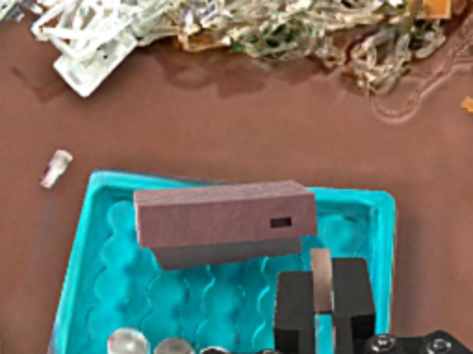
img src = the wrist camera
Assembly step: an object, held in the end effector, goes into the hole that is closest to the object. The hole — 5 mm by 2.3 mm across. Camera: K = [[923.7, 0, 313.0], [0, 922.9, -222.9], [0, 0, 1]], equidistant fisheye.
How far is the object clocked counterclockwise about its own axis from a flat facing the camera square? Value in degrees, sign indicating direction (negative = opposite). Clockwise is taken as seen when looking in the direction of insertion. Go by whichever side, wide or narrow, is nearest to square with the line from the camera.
-2
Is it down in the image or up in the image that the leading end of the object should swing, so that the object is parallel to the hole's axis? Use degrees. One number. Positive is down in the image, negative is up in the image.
27
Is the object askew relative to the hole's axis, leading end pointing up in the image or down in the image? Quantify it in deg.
up, 27 degrees
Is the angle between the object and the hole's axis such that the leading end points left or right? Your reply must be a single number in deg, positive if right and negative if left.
10
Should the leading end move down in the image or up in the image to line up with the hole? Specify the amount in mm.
up, 6 mm
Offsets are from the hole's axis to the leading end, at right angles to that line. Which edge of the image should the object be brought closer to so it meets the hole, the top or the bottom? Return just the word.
top
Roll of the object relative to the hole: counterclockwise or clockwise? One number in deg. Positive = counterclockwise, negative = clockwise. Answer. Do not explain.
-1
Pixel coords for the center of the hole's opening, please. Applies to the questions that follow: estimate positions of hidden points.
(280, 222)
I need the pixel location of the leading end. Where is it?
(320, 250)
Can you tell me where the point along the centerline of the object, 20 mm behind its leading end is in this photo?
(322, 307)
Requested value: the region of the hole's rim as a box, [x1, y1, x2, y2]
[269, 216, 291, 228]
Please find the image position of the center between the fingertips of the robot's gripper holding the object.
(321, 280)
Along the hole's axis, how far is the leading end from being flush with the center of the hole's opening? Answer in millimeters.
Hard to tell from nearly end-on: about 0 to 15 mm. A side view would help.
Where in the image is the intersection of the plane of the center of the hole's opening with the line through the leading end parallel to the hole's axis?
(316, 247)
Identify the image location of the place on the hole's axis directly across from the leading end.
(284, 225)
